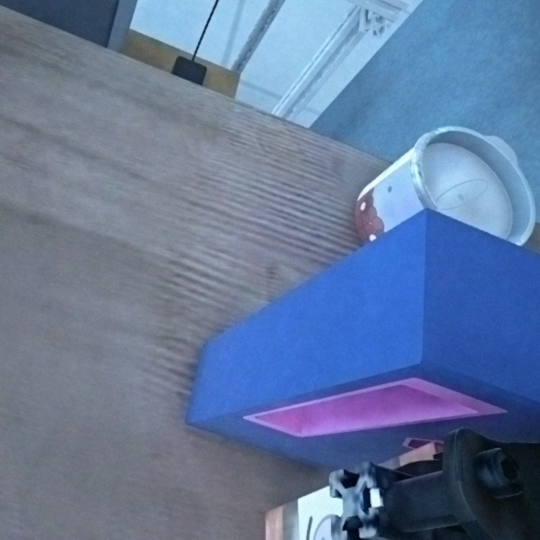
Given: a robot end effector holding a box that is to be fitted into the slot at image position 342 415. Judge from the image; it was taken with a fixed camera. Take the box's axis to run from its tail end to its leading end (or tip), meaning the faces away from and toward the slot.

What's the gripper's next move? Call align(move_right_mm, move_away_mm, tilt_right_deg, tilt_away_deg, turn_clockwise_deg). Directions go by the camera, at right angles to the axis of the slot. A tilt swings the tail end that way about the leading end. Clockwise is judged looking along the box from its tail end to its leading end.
align(-5.6, -15.8, -11, 11, -5)
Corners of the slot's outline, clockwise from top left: (252, 417), (402, 383), (481, 412), (305, 434)
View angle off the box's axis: 72°
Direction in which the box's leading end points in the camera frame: [0.10, -0.70, 0.71]
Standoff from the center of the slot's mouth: 15.2 mm
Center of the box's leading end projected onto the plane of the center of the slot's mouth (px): (361, 432)
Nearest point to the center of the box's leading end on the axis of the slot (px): (336, 475)
